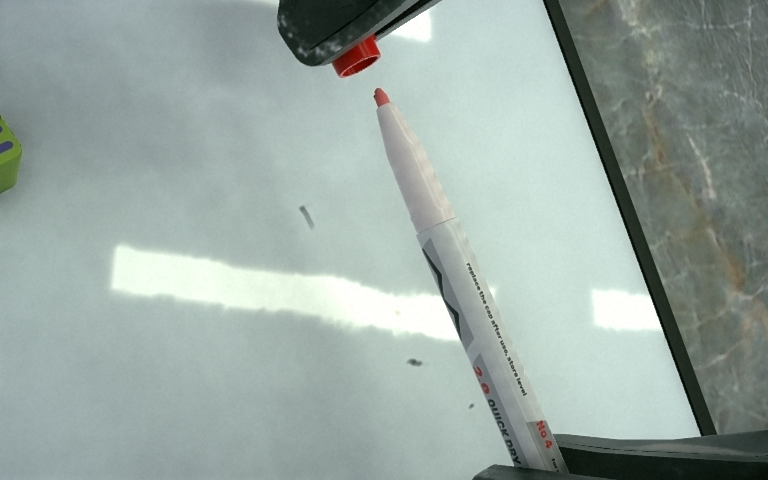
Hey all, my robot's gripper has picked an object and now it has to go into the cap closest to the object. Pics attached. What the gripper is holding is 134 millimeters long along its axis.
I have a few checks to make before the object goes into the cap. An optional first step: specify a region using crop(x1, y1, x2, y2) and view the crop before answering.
crop(310, 0, 500, 190)
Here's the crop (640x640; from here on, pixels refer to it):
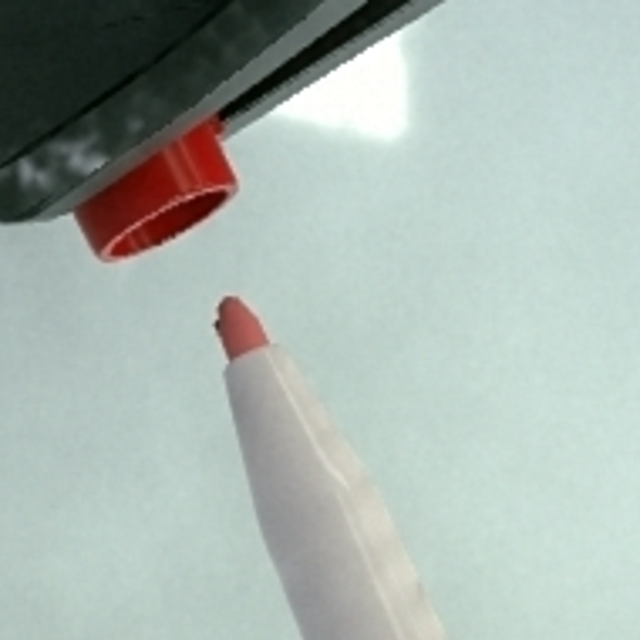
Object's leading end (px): x=225, y=298
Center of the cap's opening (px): x=168, y=223
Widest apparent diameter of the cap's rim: 135 px
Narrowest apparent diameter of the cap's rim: 27 px
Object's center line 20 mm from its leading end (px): x=347, y=580
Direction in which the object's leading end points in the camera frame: [-0.39, -0.92, 0.06]
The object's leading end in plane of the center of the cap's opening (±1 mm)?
No
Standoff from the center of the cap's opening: 0.006 m
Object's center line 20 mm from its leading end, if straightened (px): x=366, y=572
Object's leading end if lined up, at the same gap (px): x=213, y=310
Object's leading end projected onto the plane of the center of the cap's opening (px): x=180, y=210
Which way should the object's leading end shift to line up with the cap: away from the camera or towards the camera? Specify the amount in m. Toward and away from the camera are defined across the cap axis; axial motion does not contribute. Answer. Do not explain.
Away, 0.002 m
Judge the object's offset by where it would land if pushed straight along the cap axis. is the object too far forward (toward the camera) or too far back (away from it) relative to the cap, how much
too far forward, 2 mm
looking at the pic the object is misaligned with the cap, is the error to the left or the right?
to the right
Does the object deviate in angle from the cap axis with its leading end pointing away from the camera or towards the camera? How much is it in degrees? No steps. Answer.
Away, 3 degrees
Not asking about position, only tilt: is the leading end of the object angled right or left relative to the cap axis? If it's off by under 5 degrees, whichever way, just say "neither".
neither
